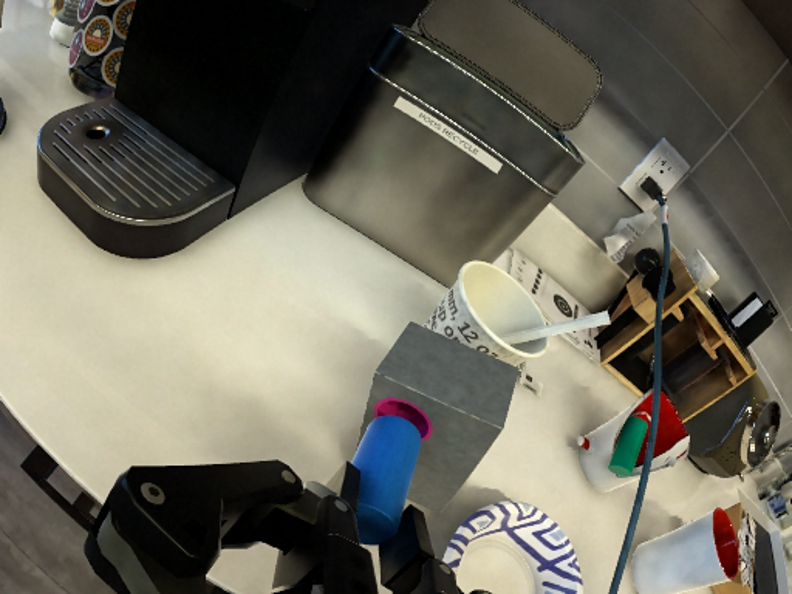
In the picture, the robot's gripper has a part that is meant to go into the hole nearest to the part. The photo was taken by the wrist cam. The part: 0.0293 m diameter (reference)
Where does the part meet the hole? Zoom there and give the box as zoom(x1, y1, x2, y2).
zoom(290, 380, 480, 570)
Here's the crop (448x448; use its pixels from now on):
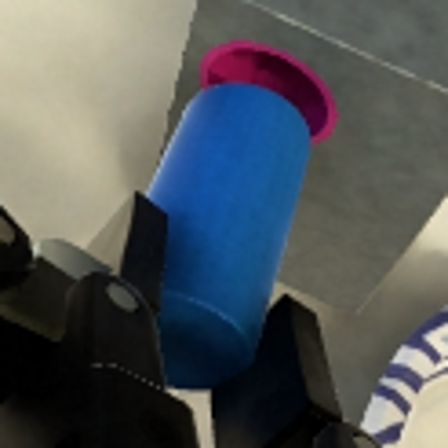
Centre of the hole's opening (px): (266, 97)
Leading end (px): (246, 133)
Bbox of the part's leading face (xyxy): [183, 80, 311, 182]
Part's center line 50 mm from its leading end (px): (186, 300)
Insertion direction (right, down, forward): [0.39, -0.47, 0.79]
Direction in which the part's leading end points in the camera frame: [0.21, -0.32, 0.92]
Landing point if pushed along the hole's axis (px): (266, 98)

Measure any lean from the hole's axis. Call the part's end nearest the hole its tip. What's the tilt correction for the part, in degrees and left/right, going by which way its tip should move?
6° right

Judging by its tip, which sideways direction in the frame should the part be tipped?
Right

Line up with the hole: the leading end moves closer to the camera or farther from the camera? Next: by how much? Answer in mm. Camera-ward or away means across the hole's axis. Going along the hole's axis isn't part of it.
Closer, 0.4 mm

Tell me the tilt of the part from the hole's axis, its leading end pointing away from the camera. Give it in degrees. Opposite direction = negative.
14

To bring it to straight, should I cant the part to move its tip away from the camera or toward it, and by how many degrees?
Tip toward the camera, 14°
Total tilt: 16 deg
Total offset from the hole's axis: 0.4 mm
